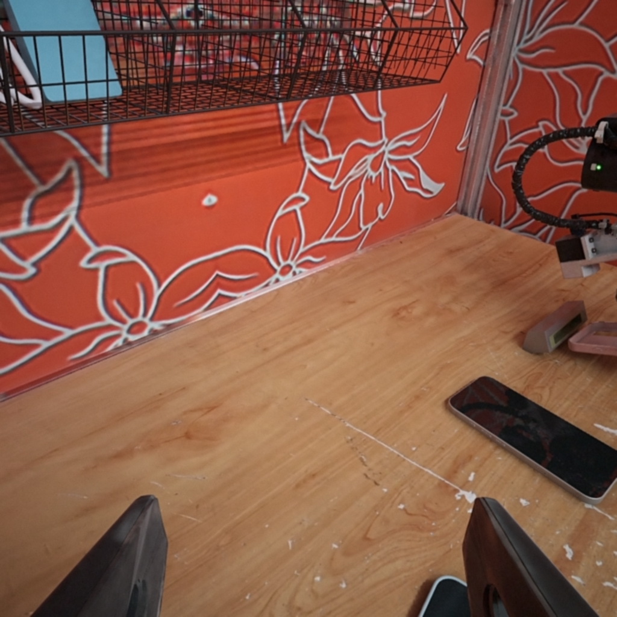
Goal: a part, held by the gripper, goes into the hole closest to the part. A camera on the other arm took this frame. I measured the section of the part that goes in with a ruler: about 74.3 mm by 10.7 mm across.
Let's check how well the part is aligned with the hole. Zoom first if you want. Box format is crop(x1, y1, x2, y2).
crop(507, 260, 617, 370)
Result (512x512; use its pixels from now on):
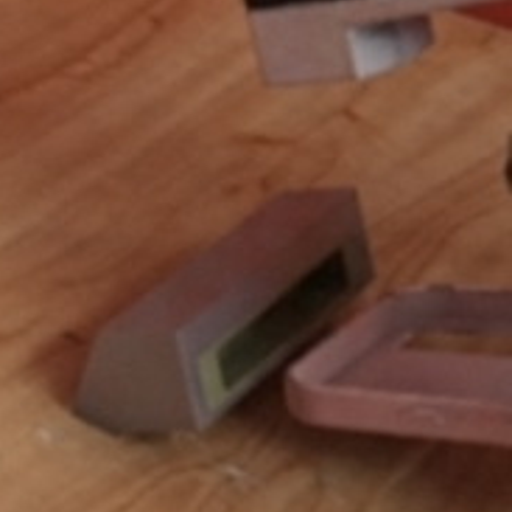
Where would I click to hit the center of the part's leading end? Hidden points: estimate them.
(334,349)
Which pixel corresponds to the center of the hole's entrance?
(285,316)
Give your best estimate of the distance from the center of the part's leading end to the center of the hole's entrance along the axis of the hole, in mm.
9.3
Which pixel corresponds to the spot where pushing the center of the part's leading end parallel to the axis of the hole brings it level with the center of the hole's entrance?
(296,349)
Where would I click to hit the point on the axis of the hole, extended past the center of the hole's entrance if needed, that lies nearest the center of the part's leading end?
(323,316)
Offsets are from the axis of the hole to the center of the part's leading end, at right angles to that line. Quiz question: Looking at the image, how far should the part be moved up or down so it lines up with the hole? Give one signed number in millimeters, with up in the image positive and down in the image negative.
+8.4 mm
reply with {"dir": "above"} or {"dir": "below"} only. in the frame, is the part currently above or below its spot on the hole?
{"dir": "below"}
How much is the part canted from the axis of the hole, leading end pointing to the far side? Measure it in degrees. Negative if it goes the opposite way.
0
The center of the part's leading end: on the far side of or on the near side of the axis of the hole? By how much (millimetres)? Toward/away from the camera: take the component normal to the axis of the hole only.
5.2 mm to the far side
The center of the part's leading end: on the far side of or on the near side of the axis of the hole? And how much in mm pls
5.2 mm to the far side
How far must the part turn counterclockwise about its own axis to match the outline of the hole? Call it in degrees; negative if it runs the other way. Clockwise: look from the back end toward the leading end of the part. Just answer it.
1
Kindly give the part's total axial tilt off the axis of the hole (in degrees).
5
